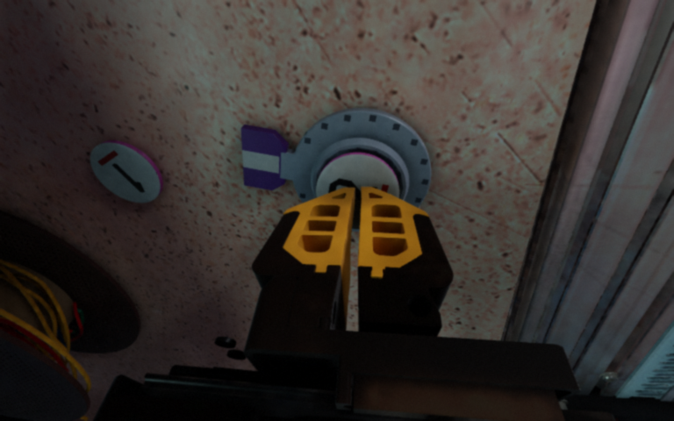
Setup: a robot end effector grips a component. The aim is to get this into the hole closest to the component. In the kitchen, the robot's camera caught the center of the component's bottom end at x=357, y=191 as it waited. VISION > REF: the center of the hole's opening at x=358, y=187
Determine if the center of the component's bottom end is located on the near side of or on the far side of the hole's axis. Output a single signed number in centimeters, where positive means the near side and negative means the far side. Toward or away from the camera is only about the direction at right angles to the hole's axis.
+0.1
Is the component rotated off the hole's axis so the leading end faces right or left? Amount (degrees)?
0°
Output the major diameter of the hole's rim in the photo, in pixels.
85
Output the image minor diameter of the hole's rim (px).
71
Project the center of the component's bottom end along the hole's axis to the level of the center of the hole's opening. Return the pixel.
x=357, y=187
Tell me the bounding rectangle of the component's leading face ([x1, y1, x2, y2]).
[317, 151, 399, 225]
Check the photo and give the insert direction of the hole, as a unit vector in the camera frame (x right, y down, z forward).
[0.12, -0.60, 0.79]
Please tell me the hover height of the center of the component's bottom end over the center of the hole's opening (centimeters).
0.4
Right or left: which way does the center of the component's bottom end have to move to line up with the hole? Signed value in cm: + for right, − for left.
0.0
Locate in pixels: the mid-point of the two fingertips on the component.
x=359, y=194
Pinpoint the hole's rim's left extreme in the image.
x=316, y=183
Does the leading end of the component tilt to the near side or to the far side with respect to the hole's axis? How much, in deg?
7° to the far side
